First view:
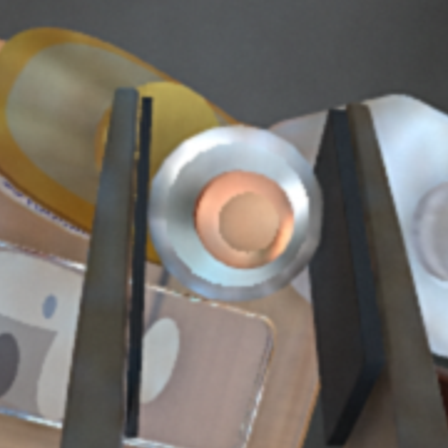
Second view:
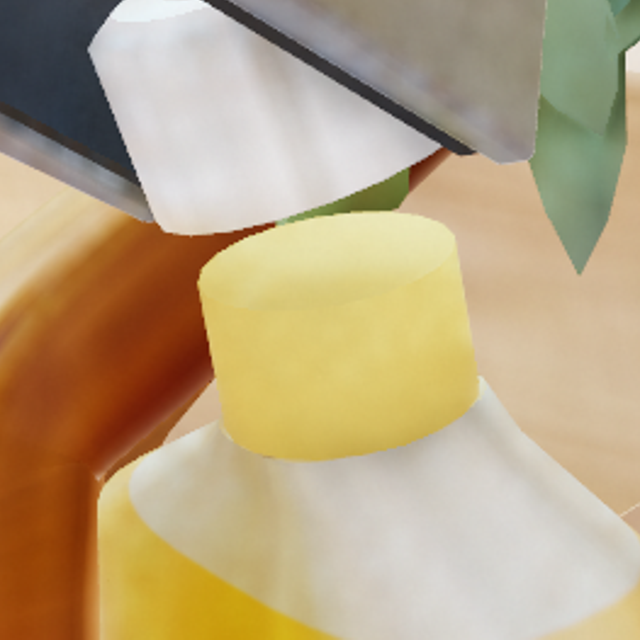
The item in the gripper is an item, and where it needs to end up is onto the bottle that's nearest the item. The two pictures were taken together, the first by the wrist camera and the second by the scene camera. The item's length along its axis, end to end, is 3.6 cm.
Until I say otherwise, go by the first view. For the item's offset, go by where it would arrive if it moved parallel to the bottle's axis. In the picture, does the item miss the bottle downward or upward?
It misses downward in the picture.
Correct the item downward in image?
No
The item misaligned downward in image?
Yes
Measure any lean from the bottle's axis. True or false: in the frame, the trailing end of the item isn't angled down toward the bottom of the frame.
False
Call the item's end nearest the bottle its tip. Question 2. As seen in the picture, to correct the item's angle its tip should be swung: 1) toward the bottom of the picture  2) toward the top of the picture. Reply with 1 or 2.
1
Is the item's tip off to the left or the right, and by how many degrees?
The right, 11°
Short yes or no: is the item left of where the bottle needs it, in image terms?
No
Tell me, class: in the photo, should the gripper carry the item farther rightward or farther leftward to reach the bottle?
It should carry it farther leftward.
